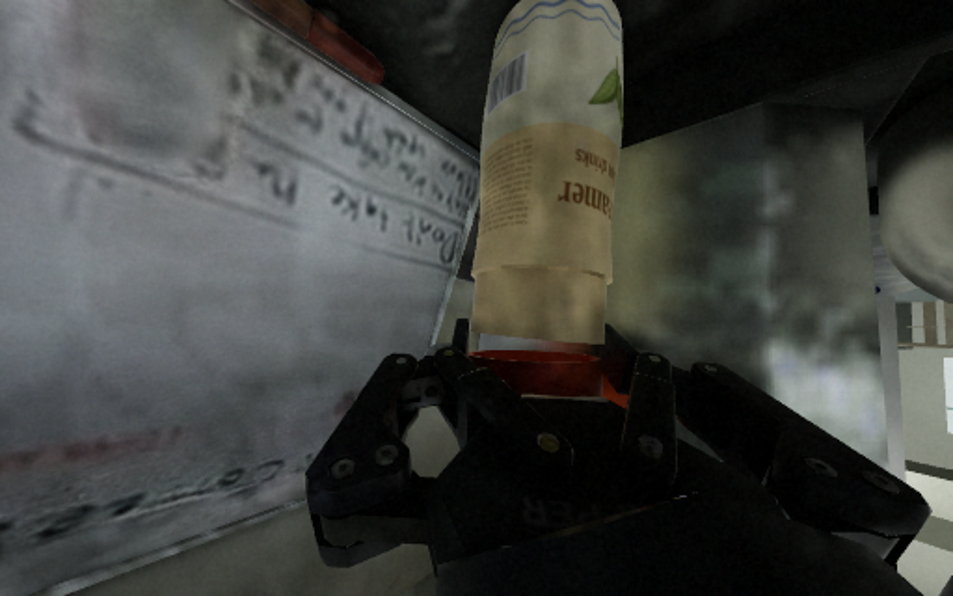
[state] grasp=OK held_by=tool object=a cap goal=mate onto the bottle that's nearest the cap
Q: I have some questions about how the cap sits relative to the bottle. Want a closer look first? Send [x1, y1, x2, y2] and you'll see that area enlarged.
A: [400, 210, 650, 460]
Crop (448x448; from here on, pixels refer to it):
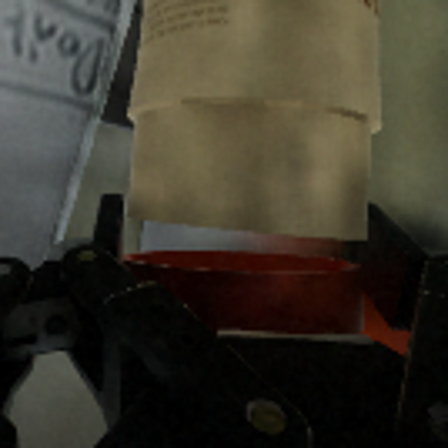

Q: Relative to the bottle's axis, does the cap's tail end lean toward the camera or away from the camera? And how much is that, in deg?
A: toward, 1°

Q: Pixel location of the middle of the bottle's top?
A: (239, 226)

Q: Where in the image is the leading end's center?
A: (235, 258)

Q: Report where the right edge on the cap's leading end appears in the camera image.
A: (360, 263)

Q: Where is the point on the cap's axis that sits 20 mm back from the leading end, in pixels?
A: (235, 322)

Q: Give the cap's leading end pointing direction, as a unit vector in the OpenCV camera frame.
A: [0.02, -0.99, 0.11]

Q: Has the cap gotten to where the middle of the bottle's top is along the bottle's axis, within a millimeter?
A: no

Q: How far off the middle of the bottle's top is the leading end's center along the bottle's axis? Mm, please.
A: 11 mm

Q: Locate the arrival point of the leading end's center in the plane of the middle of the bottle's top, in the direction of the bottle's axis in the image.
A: (237, 225)

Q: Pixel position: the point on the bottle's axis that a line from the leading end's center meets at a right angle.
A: (236, 262)
